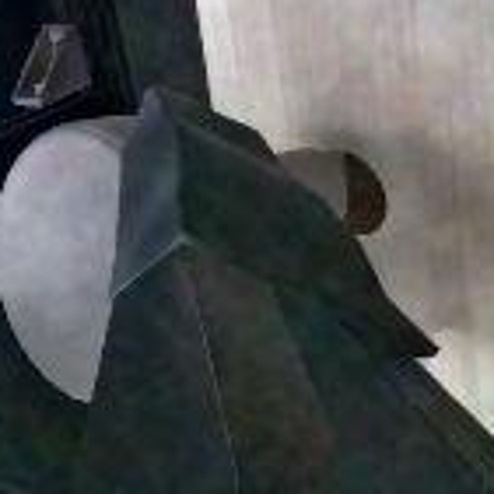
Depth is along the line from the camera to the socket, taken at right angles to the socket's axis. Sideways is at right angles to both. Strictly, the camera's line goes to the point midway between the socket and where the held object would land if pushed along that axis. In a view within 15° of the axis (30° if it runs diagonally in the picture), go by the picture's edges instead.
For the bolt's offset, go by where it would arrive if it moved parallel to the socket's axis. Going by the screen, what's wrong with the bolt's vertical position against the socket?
It's high
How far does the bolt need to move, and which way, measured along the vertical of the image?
3.9 mm toward the bottom
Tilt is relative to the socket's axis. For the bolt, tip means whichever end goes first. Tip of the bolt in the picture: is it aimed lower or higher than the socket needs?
lower
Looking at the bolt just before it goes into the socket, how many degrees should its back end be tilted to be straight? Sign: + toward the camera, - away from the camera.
-13.1°
